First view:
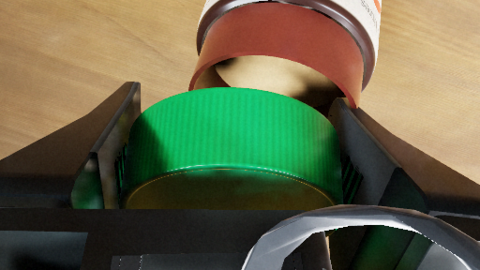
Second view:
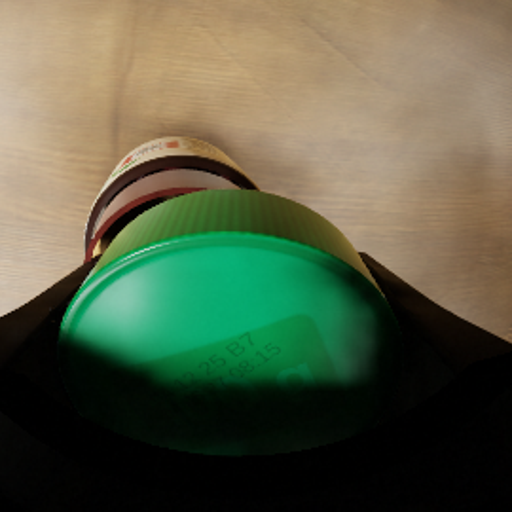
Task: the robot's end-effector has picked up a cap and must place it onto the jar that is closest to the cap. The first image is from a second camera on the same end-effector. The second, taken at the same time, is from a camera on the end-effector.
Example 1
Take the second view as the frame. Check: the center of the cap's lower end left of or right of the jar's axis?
right

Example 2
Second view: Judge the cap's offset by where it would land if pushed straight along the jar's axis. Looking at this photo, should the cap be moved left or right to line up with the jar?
It should be moved left.

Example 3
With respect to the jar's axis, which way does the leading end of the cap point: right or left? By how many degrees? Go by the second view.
right, 11 deg

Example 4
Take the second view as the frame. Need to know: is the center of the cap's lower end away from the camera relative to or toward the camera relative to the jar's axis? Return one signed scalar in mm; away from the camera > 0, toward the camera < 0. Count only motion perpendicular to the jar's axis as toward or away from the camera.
1.4
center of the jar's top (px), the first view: (270, 111)
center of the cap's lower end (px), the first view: (233, 150)
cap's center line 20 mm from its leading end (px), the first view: (231, 207)
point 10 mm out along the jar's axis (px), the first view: (265, 135)
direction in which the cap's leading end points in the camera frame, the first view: [0.03, -0.84, 0.54]
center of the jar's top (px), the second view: (188, 289)
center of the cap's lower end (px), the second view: (231, 324)
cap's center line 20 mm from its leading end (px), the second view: (229, 381)
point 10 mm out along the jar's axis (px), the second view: (190, 308)
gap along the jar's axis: 18.7 mm
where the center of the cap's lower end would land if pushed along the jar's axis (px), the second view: (219, 287)
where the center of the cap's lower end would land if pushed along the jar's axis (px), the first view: (245, 105)
